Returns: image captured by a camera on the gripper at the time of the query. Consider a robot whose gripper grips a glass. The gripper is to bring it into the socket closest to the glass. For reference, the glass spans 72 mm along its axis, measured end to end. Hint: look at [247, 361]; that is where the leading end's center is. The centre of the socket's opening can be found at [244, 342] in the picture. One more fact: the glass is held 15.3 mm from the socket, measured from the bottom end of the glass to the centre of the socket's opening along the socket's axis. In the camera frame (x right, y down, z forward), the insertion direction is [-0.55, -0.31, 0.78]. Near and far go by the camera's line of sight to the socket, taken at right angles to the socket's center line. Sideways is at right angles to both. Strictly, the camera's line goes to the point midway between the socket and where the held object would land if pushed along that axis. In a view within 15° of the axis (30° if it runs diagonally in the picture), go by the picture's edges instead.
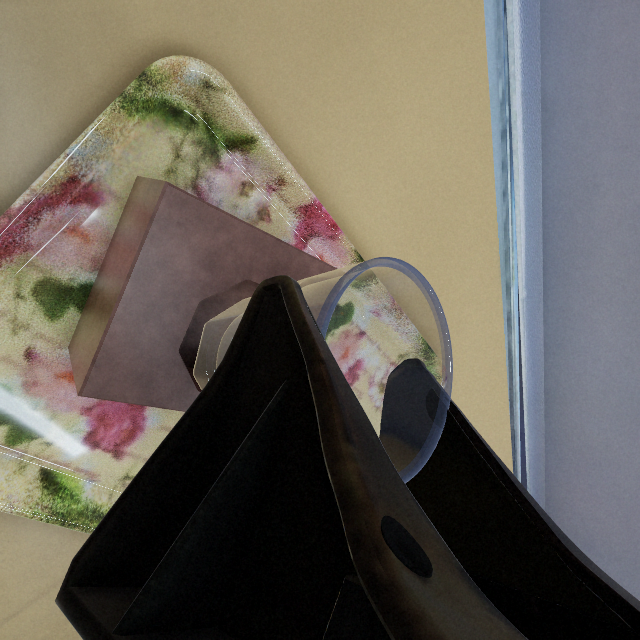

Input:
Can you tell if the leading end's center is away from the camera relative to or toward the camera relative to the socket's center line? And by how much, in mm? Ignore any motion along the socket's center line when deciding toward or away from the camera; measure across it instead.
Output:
toward, 3 mm
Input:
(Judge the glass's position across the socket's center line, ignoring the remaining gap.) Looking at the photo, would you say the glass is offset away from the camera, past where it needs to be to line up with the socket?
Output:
No
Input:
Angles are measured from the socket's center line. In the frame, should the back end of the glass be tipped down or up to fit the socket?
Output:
down
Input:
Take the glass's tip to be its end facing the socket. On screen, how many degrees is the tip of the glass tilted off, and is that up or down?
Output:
21°, down
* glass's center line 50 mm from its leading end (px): [338, 367]
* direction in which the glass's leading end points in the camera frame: [-0.70, 0.03, 0.71]
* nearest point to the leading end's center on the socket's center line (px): [259, 355]
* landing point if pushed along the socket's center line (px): [232, 347]
